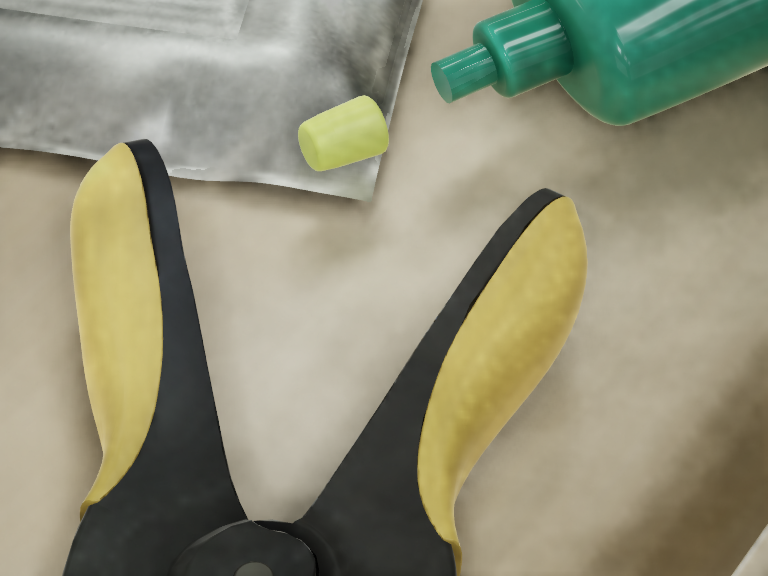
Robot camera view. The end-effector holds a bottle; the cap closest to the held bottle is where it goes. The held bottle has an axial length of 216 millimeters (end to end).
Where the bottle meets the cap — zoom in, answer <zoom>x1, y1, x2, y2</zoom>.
<zoom>350, 0, 560, 210</zoom>
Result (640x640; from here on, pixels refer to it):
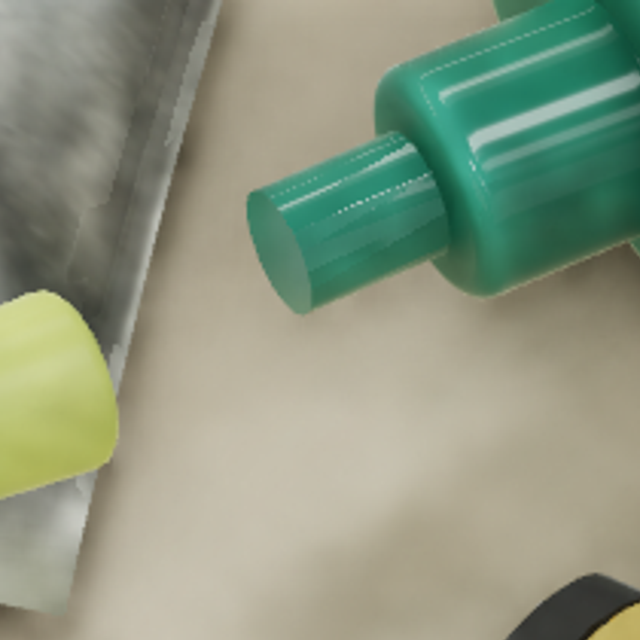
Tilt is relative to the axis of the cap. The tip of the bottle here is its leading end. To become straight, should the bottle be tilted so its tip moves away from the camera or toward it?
It should be tilted so its tip moves toward the camera.
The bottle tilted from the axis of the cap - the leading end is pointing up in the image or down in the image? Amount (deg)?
3° down
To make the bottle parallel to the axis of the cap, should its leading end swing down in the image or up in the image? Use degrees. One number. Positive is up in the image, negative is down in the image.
3
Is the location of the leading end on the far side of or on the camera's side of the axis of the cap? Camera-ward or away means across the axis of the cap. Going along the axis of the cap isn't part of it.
camera's side
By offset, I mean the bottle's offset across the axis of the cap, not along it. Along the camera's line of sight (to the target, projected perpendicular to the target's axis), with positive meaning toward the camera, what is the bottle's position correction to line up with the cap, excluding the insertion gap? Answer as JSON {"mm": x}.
{"mm": -2.8}
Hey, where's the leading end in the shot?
(278, 253)
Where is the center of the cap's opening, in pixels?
(78, 375)
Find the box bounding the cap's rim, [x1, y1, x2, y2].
[42, 303, 115, 447]
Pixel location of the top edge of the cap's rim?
(52, 303)
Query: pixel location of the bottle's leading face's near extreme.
(298, 246)
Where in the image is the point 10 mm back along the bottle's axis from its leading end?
(414, 194)
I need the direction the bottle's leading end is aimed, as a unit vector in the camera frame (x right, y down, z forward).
[-0.88, 0.40, -0.24]
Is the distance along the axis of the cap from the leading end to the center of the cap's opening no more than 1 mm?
no
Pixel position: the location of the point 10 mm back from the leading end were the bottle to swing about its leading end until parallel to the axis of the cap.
(413, 204)
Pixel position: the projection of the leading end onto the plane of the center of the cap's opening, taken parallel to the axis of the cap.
(77, 325)
